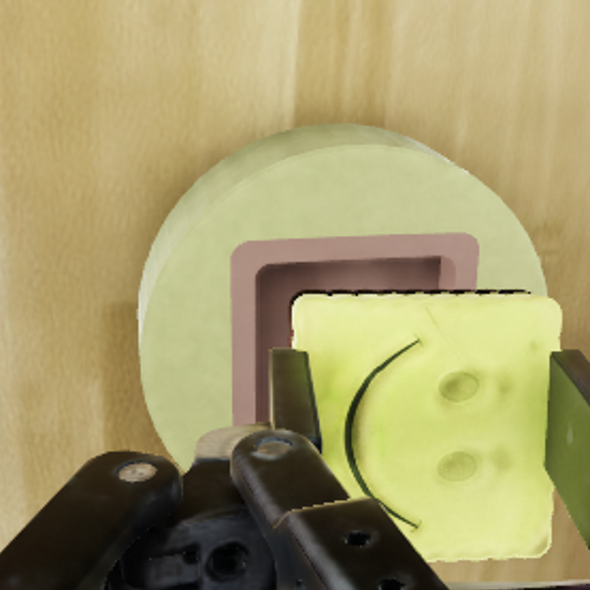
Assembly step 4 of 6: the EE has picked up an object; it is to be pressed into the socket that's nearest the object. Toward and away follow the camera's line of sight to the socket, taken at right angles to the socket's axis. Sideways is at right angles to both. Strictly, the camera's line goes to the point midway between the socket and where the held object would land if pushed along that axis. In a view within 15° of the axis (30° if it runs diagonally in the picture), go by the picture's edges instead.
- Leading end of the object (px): (411, 414)
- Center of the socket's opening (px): (354, 355)
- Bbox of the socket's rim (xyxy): [254, 255, 457, 451]
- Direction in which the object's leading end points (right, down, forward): [0.00, -0.12, 0.99]
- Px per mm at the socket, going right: 3.7
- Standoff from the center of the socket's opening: 59.0 mm
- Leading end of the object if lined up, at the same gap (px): (417, 468)
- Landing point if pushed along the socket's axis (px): (348, 309)
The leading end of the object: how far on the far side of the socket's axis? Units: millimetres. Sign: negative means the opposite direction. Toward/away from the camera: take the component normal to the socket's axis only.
-12.8
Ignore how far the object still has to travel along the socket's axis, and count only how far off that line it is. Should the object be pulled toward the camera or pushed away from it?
pushed
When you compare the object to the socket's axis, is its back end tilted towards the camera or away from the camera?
Towards
